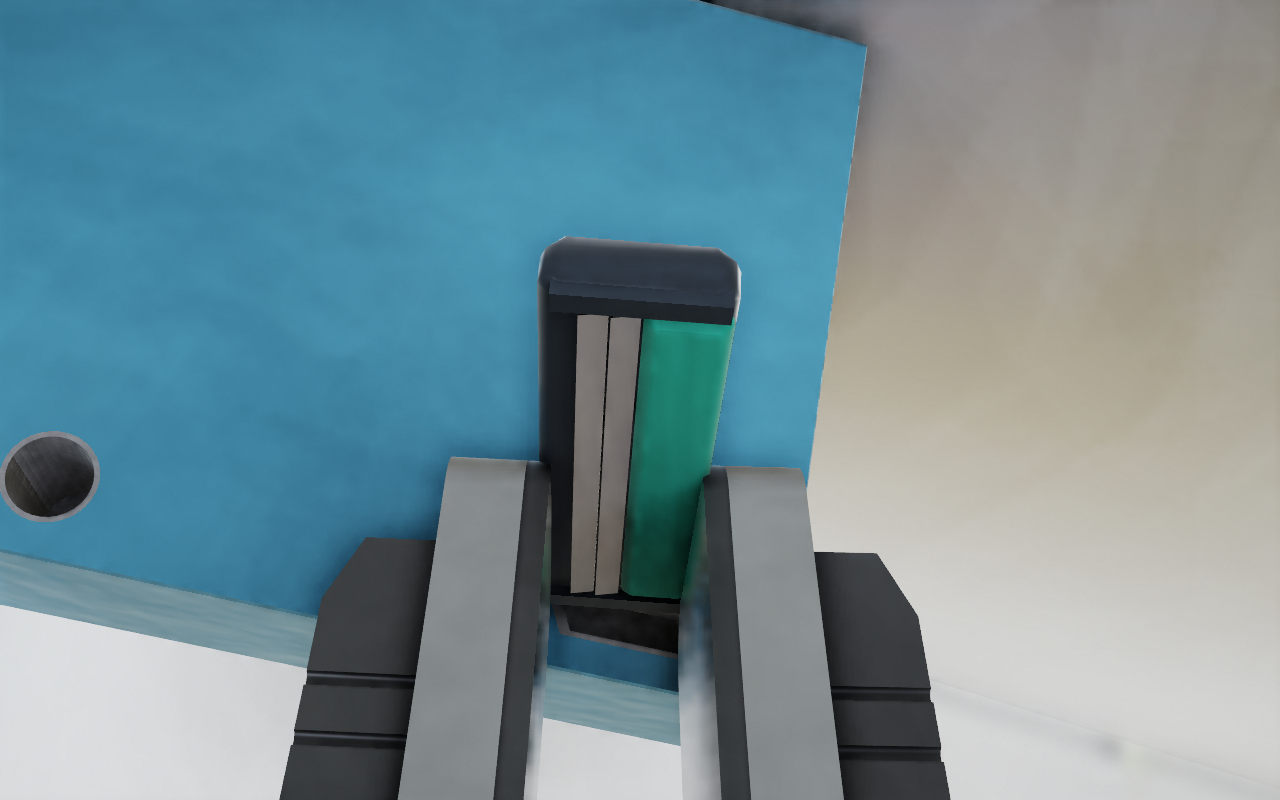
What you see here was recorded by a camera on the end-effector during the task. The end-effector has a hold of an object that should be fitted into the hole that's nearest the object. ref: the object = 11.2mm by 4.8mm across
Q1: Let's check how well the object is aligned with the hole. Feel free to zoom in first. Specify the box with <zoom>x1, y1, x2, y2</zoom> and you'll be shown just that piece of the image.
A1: <zoom>260, 230, 830, 800</zoom>
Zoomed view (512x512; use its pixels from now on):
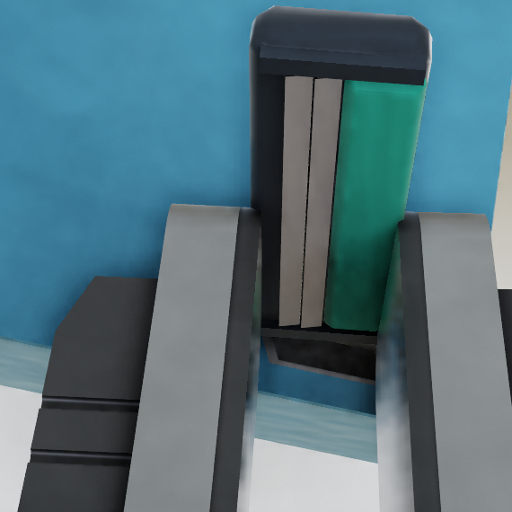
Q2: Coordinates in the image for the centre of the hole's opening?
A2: (346, 337)
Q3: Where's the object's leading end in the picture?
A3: (319, 316)
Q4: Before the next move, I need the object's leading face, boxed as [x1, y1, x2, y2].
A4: [253, 288, 384, 346]
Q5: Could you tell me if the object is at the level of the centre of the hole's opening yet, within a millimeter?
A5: no
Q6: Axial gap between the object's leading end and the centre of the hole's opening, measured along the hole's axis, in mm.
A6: 5.0 mm
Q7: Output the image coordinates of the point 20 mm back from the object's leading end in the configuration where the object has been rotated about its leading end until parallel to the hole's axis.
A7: (365, 249)
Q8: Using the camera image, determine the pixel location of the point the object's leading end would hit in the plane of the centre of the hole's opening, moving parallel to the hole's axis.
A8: (309, 330)
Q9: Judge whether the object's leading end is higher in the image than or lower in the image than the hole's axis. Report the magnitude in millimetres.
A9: 0.6 mm higher
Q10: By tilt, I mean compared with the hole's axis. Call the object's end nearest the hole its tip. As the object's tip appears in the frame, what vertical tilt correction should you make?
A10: Tip tilted up
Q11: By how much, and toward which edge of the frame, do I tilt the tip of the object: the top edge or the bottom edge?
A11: 13° toward the top edge
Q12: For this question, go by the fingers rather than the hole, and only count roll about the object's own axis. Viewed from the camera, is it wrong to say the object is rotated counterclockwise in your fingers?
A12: Yes
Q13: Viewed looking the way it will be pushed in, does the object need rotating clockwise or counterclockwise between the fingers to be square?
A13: counterclockwise
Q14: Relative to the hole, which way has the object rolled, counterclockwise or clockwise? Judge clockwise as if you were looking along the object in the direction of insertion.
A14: counterclockwise
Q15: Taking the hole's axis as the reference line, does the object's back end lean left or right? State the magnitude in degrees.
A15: 7° left
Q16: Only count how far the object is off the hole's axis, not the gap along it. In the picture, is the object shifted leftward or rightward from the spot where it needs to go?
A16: It's shifted leftward.
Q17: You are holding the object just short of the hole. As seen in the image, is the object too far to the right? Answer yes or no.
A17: No
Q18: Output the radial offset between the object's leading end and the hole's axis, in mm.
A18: 3.3
